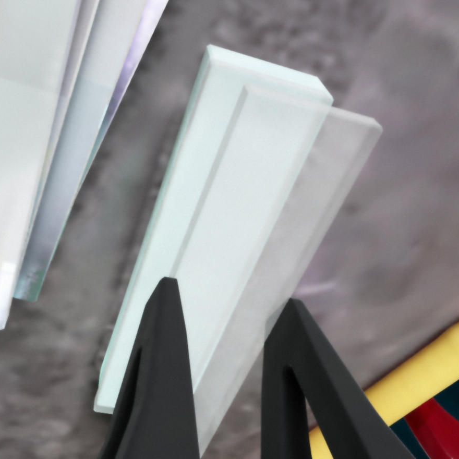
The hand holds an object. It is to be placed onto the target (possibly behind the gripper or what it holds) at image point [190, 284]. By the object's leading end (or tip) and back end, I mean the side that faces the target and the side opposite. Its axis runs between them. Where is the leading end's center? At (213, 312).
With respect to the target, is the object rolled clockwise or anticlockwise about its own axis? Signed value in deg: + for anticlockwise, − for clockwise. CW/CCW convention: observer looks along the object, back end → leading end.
-0.7
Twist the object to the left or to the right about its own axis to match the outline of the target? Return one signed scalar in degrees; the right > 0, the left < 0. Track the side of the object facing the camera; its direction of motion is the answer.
-0.7
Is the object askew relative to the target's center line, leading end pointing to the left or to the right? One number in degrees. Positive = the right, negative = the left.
-3.3
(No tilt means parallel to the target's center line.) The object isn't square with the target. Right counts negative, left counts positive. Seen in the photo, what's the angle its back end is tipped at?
-3.3°
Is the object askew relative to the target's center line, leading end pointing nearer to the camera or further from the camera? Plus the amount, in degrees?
nearer, 0.9 degrees
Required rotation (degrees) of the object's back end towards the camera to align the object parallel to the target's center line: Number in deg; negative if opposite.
0.9
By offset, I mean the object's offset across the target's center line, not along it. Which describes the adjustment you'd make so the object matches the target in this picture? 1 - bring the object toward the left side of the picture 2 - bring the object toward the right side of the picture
1
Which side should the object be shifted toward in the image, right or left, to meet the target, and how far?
Left, 5.0 mm
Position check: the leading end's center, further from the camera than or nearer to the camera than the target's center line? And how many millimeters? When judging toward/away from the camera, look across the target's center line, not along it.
nearer, 0.6 mm
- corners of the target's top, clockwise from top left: (211, 62), (334, 98), (177, 424), (91, 412)
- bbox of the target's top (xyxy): [91, 62, 334, 424]
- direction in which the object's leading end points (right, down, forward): [-0.13, -0.54, 0.83]
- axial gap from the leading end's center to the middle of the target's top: 11.7 mm
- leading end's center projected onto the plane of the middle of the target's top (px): (209, 280)
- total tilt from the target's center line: 3.4 degrees
